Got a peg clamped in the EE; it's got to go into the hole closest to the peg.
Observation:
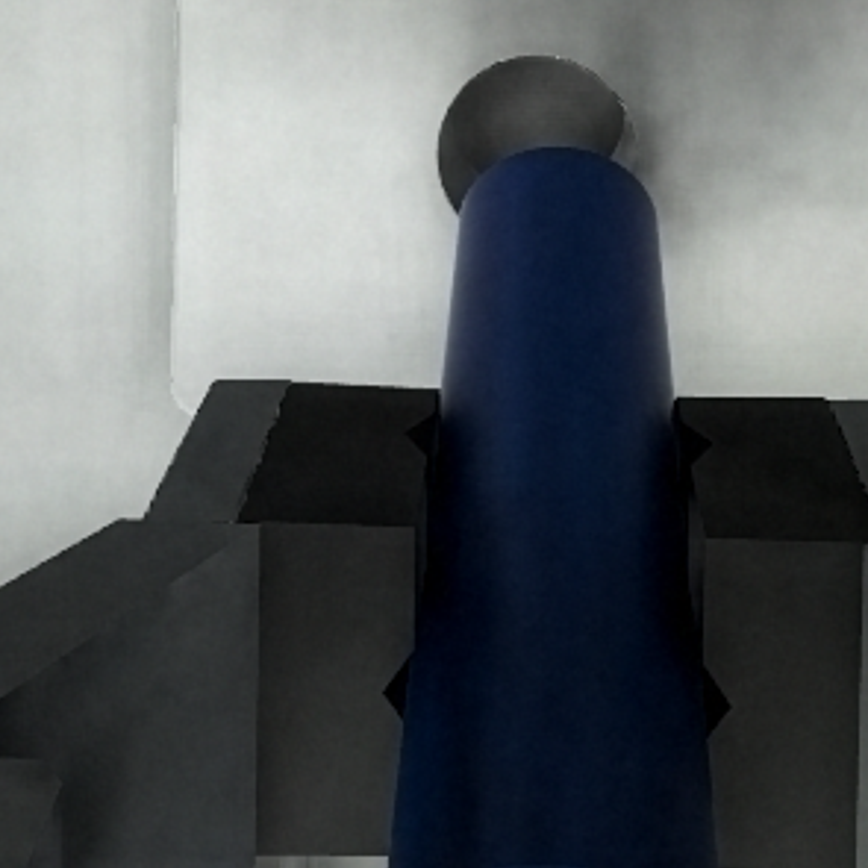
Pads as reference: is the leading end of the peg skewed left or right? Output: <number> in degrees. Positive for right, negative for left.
0

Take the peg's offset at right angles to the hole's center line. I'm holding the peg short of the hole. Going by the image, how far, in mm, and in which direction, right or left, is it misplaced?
1.7 mm, right

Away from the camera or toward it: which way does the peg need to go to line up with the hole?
toward

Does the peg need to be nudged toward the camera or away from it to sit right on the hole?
Toward it

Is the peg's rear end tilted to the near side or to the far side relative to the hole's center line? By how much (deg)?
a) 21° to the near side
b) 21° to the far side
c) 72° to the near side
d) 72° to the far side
b

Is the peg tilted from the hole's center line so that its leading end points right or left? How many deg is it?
1° right
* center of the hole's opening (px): [536, 154]
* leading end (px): [558, 224]
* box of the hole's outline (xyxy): [440, 57, 633, 254]
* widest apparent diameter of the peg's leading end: 198 px
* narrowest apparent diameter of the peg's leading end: 158 px
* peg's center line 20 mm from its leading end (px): [556, 436]
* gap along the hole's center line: 4.8 mm
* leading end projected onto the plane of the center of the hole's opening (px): [557, 202]
